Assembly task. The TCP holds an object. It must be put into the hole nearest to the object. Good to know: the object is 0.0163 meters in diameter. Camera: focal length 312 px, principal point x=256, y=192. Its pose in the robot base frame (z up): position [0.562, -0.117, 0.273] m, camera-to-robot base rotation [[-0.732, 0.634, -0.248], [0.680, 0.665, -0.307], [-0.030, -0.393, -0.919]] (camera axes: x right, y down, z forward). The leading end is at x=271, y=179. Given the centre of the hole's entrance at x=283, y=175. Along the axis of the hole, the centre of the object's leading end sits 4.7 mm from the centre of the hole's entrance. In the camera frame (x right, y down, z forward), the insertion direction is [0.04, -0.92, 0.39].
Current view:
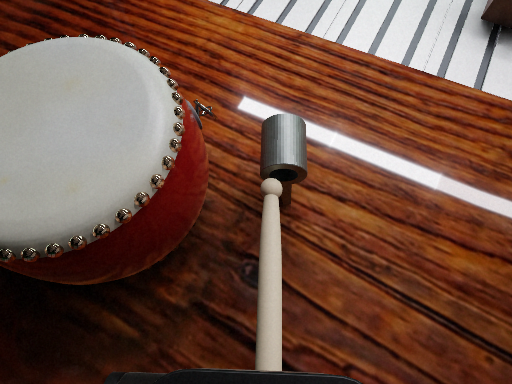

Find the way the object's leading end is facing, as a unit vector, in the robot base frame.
[-0.70, -0.71, -0.09]

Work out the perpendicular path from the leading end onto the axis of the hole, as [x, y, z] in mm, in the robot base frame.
[-6.4, 6.4, -2.1]

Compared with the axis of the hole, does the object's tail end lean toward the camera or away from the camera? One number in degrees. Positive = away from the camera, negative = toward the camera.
-5

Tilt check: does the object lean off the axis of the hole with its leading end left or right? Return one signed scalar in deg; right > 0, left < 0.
0

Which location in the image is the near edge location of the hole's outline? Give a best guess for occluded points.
x=283, y=168

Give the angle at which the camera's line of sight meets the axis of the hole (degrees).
64°

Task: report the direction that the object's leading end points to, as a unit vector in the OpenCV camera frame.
[0.04, -0.88, 0.47]

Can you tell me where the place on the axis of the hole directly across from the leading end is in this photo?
x=283, y=181

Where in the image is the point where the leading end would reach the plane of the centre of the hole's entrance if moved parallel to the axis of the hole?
x=271, y=173
